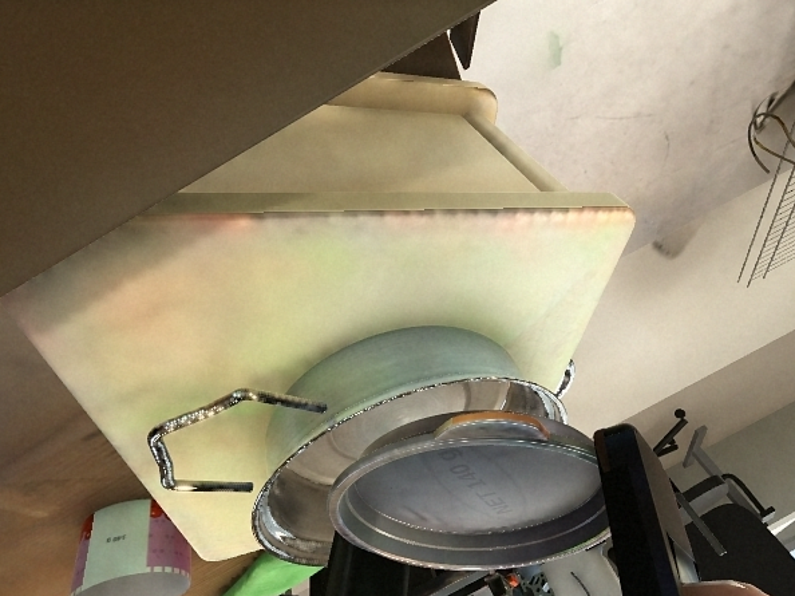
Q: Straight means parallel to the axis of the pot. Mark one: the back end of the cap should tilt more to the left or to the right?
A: right
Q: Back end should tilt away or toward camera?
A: away
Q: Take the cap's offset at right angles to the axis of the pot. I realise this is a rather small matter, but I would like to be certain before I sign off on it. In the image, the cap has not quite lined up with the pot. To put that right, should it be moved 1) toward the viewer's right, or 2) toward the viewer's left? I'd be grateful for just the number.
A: 2
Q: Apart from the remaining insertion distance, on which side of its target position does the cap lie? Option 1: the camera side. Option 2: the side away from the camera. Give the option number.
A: 1
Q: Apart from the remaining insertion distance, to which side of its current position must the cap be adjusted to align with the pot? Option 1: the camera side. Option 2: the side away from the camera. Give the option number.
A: 2
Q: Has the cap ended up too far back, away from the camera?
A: No
